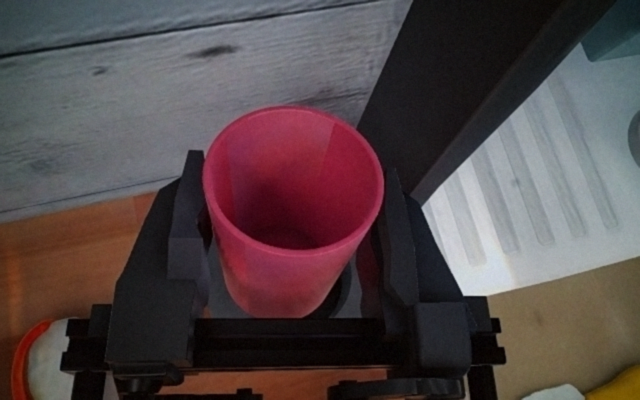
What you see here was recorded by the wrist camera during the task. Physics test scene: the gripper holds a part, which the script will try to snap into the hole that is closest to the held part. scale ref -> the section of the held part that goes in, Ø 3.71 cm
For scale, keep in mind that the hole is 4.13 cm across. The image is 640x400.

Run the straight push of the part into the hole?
No. Tilt the part's upper end 16° down in the image, pivoting on its bottom. Shift the part 0.007 m right and 0.002 m up in the image. Then push it straight in.
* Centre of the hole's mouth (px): (295, 274)
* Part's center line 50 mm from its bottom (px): (293, 184)
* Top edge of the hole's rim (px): (296, 219)
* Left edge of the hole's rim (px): (238, 273)
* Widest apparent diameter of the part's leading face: 108 px
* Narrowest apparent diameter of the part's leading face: 99 px
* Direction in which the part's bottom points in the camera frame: [-0.14, 0.52, 0.84]
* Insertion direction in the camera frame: [-0.11, 0.27, 0.96]
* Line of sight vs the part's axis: 24°
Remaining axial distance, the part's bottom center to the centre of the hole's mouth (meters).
Unclear from nearly end-on: roughly 0.018 to 0.038 m. A look from the side would help.
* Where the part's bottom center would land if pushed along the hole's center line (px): (276, 280)
